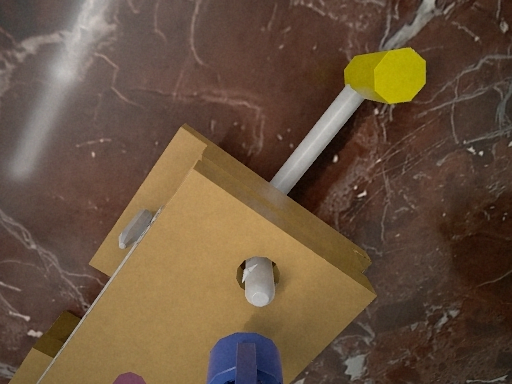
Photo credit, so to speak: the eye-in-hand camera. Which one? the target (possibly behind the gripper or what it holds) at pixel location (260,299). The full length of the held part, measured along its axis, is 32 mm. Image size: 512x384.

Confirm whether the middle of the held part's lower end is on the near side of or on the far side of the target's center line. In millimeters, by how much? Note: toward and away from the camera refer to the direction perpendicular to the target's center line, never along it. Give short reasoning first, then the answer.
Leading end at [245, 357], target at [260, 299]
Gap along the axis ≈ 3.6 mm
Pushed straight on, it lands at [245, 348]
Its miss has a component of 48.6 px to the far side
Scale that way ≈ 2.7 px/mm
Offset = 48.6 / 2.7 = 18.0 mm
Answer: far side, 18.0 mm

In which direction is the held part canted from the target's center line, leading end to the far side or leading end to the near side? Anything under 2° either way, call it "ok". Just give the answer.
near side

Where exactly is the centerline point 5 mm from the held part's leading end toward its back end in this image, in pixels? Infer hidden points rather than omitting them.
[244, 371]

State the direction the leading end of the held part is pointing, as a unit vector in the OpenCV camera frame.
[-0.02, -0.41, 0.91]

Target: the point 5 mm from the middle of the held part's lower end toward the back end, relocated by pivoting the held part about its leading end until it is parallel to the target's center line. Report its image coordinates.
[244, 370]

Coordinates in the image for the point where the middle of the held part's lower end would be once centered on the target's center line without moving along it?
[260, 307]
